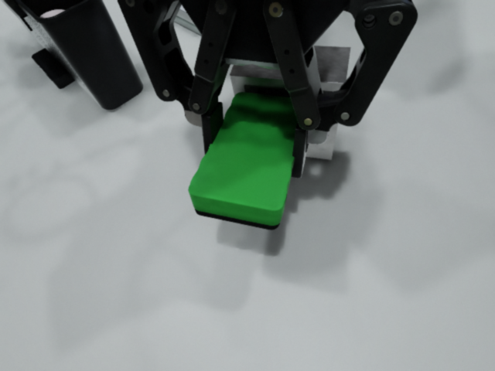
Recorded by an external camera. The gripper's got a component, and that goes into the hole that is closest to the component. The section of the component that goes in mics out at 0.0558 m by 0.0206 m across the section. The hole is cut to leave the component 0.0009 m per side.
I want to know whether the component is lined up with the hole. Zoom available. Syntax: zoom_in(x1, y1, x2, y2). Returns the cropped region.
zoom_in(150, 70, 400, 320)
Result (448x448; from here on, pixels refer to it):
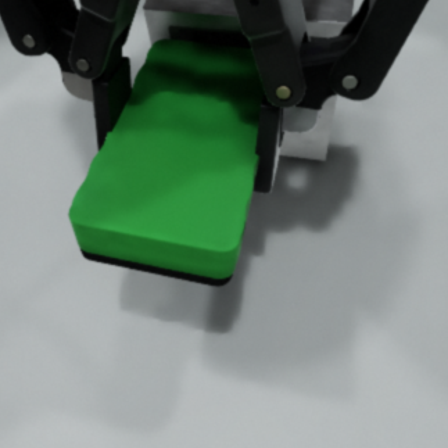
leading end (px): [218, 63]
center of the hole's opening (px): [246, 54]
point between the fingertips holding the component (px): [188, 172]
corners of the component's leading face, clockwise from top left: [161, 36], [278, 50], [273, 90], [164, 75]
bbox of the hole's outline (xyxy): [178, 30, 317, 77]
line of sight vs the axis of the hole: 46.7°
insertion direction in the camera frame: [0.24, -0.86, 0.45]
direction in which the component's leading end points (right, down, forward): [0.27, -0.75, 0.60]
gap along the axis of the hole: 3.2 mm
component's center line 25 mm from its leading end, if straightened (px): [205, 109]
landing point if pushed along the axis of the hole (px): [219, 58]
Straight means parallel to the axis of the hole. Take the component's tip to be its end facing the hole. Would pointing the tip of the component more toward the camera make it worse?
No
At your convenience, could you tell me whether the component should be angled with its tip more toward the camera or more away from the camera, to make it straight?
Toward
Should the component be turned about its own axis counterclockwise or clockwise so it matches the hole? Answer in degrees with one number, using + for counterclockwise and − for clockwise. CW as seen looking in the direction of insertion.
+2.1
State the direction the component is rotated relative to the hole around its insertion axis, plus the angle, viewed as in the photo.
clockwise, 2.1°
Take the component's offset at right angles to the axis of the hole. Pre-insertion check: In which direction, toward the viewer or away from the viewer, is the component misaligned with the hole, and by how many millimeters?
Away from the viewer, 6.2 mm
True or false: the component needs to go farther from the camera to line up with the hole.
False
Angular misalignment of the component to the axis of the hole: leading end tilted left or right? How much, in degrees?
right, 2.6°
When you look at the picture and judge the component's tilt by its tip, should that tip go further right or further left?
The tip should go further left.
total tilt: 11.1°
